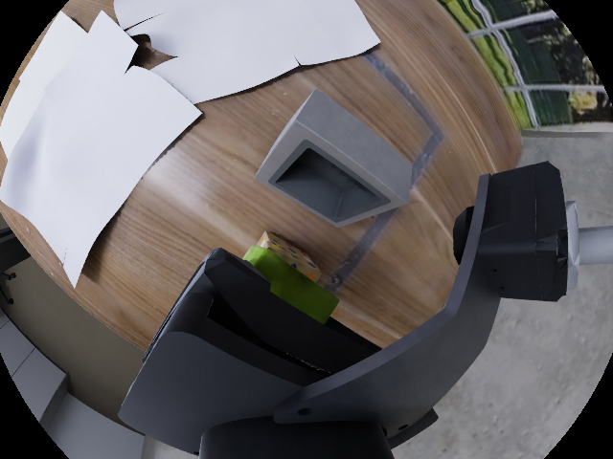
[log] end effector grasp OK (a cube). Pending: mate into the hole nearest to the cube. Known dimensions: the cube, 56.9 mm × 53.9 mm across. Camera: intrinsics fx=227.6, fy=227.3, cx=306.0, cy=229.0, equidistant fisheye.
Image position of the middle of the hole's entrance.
(324, 189)
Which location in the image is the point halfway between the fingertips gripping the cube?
(278, 293)
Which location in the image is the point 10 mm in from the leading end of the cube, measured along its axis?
(284, 281)
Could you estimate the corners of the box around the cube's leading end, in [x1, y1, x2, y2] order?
[252, 243, 341, 299]
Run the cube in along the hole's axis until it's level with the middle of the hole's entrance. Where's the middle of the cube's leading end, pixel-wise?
(319, 199)
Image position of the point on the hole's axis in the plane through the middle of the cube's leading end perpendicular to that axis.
(295, 265)
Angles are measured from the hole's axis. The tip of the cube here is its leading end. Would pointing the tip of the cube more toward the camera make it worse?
Yes
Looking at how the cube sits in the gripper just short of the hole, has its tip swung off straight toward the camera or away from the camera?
Its tip has swung 7° toward the camera.
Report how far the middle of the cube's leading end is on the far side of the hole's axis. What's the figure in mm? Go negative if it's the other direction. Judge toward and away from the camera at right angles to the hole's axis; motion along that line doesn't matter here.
15
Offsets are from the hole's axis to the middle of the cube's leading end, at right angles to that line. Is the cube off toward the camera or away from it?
away
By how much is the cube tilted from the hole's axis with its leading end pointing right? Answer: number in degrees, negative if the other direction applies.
13
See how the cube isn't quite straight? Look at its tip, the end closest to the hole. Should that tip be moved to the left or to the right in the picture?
Left
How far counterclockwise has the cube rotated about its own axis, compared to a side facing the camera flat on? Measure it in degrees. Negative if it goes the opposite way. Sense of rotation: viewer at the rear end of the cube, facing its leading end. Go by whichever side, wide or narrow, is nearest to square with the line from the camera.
-20
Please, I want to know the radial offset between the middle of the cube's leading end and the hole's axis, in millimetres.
15
